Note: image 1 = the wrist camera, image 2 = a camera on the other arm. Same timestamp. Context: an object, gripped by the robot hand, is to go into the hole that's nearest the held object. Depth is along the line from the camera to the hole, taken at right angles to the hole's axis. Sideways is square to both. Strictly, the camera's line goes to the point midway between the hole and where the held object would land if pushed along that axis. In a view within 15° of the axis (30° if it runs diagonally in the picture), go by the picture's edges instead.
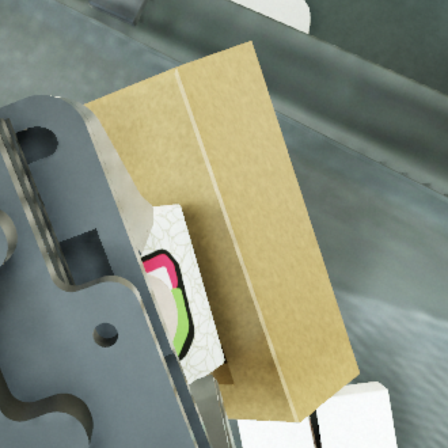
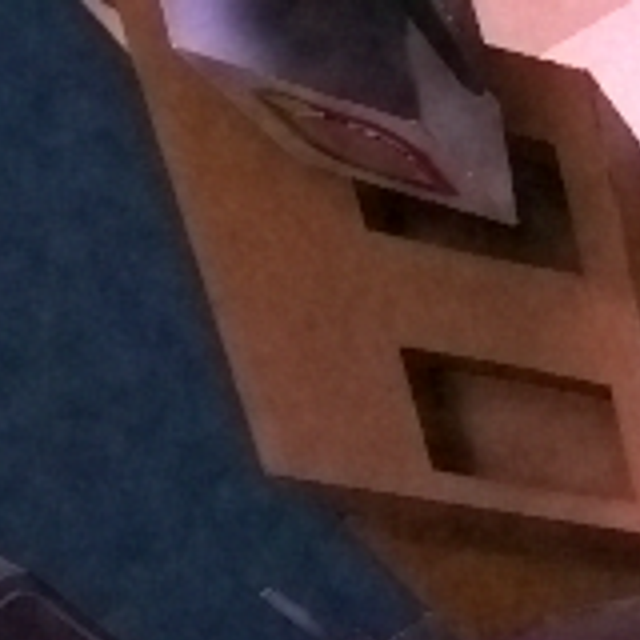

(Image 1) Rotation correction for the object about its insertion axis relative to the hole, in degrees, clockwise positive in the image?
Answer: -5

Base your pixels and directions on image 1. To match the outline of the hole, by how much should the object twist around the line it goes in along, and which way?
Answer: Anticlockwise, 5°.

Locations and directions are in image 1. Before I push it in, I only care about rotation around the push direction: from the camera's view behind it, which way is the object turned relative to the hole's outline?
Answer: Clockwise

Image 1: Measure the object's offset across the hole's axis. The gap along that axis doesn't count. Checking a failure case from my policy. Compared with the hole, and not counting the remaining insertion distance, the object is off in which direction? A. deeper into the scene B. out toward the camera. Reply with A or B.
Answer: B

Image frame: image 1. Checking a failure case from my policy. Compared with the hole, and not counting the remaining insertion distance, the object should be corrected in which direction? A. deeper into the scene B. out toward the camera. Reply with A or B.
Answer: A

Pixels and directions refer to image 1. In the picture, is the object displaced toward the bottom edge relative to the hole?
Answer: No
